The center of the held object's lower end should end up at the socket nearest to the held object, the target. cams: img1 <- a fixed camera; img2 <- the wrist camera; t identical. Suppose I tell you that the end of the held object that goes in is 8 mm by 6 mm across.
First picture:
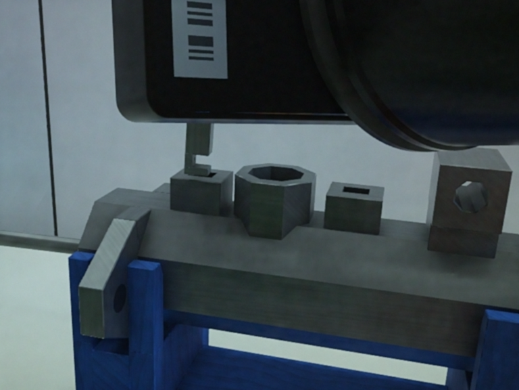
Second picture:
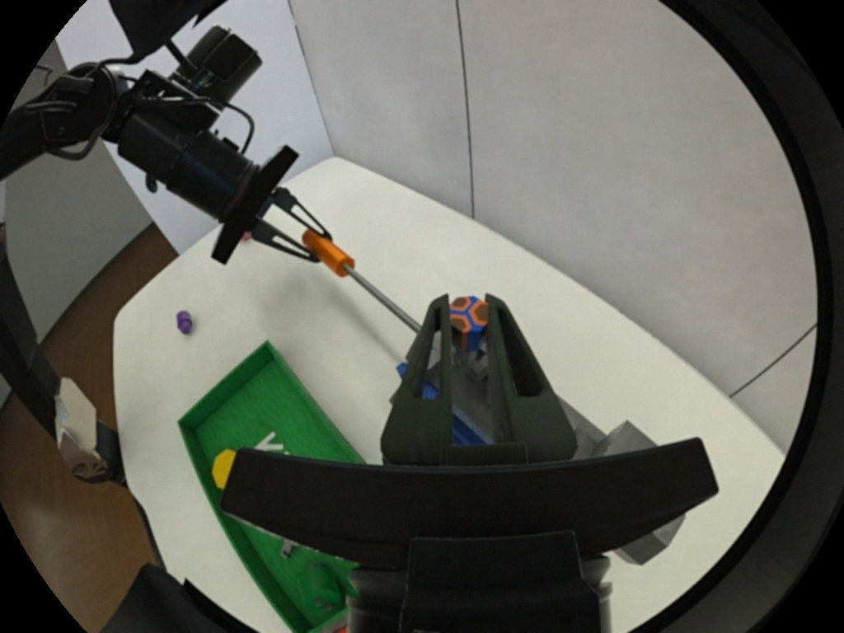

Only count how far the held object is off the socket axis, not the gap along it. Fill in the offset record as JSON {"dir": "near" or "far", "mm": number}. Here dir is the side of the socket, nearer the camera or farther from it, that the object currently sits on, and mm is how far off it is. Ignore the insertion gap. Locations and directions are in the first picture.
{"dir": "near", "mm": 8.7}
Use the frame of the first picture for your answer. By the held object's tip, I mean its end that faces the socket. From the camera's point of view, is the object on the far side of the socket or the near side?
The near side
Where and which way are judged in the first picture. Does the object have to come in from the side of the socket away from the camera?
No
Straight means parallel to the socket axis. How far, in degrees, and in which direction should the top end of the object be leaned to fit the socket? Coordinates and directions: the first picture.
3° to the left
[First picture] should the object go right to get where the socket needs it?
yes
